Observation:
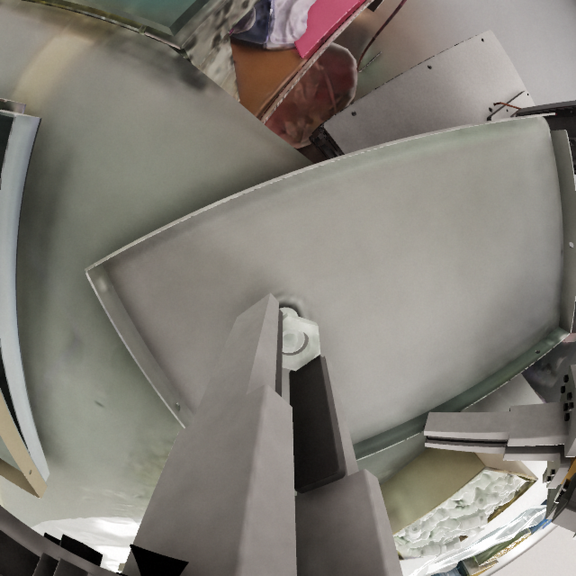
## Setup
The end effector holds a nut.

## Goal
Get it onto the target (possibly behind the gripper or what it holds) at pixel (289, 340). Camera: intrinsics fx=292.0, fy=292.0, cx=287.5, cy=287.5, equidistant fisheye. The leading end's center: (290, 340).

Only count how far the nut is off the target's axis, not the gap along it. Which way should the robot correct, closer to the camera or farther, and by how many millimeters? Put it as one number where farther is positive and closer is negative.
+5.5 mm

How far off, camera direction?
5.5 mm too close to the camera.

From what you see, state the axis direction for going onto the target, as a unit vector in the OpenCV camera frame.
[-0.11, -0.32, 0.94]

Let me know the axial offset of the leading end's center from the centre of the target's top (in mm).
9.4 mm

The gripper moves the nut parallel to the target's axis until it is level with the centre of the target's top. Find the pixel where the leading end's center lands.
(287, 327)

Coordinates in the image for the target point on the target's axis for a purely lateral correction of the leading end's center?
(293, 354)

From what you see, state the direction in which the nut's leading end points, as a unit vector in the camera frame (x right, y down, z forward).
[-0.10, -0.32, 0.94]

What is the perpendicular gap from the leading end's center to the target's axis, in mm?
5.5 mm
